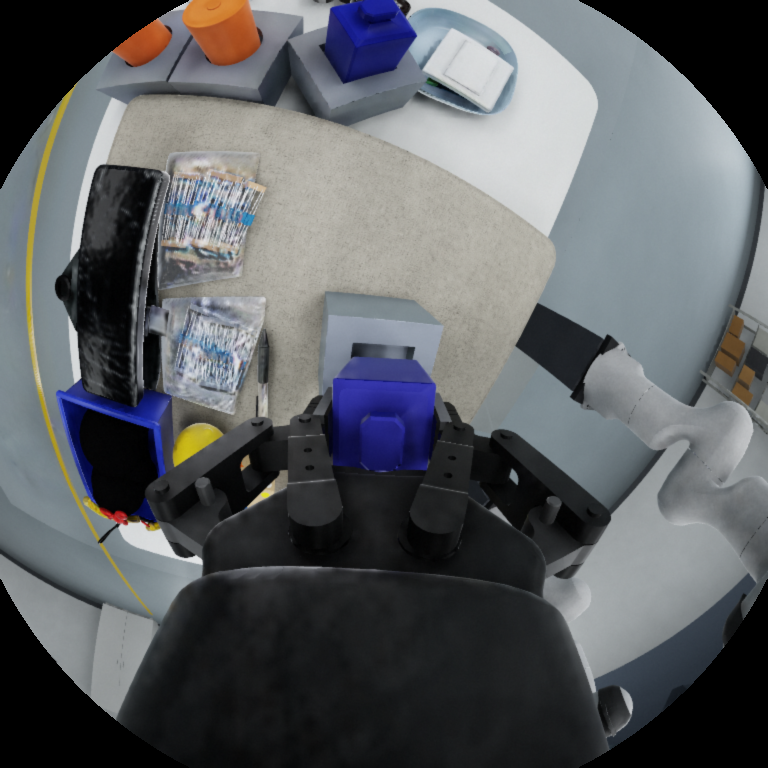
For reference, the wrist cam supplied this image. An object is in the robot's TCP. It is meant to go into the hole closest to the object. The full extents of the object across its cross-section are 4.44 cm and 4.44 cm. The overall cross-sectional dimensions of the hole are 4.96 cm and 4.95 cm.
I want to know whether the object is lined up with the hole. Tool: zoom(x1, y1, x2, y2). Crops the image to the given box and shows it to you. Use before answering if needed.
zoom(260, 280, 510, 530)
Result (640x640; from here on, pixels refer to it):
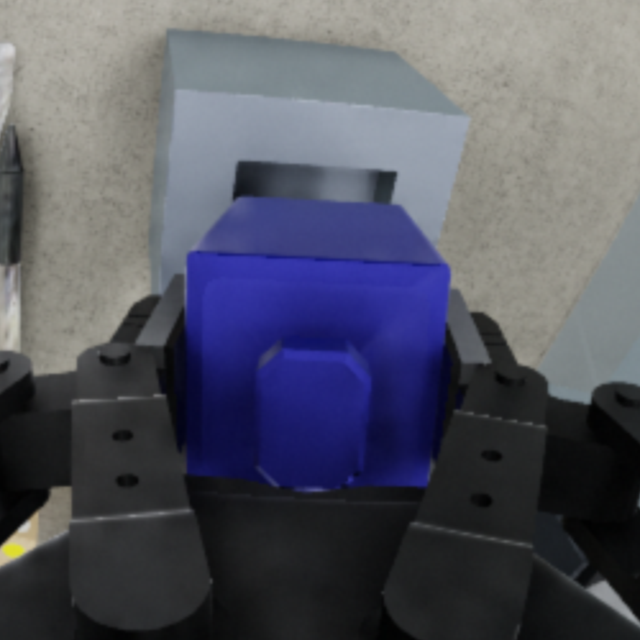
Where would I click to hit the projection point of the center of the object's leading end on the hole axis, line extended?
(329, 292)
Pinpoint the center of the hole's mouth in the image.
(306, 238)
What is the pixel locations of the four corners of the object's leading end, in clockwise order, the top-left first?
(236, 195), (403, 204), (391, 363), (231, 354)
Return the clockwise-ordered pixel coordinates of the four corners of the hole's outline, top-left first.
(236, 159), (398, 170), (367, 307), (219, 304)
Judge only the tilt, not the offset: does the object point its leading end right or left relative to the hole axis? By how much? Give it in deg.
right, 5 deg
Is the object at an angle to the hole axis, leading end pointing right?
yes
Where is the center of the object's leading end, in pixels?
(315, 281)
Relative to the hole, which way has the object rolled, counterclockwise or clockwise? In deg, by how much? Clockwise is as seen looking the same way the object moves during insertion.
counterclockwise, 4 deg
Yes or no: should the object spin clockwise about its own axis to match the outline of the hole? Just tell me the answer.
yes
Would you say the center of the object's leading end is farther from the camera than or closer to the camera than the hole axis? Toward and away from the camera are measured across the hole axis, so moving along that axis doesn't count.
closer
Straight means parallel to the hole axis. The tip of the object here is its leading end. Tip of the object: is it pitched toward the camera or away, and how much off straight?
Away, 23°
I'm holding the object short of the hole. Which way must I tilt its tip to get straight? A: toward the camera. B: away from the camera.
A
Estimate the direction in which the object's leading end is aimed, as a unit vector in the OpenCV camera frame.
[0.01, -0.21, 0.98]
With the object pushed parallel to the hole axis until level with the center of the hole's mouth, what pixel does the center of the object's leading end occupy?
(293, 228)
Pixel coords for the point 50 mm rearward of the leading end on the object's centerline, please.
(313, 336)
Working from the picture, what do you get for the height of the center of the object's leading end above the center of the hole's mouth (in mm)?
30.8 mm
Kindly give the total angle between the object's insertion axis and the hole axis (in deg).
23 deg
